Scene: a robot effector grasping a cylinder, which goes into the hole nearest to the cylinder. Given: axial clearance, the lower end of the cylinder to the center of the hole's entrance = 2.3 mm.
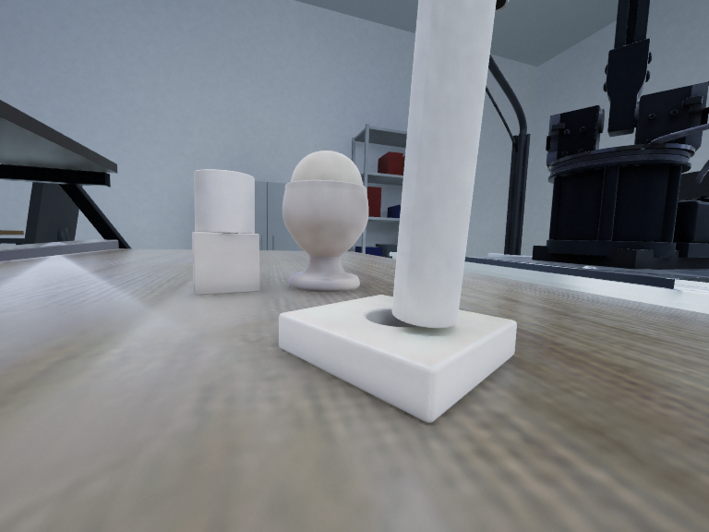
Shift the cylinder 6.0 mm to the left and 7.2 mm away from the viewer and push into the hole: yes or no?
No. Swing the cylinder's top 4° to the left and 3° away from the viewer, pivoting on its lower end. Then make that move, and slide it straight in.
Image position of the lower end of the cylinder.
[423, 316]
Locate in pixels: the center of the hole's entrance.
[398, 316]
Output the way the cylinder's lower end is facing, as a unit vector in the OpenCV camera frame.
[-0.08, 0.98, 0.16]
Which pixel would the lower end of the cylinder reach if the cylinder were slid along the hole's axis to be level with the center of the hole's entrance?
[423, 326]
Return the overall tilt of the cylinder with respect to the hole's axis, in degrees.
5
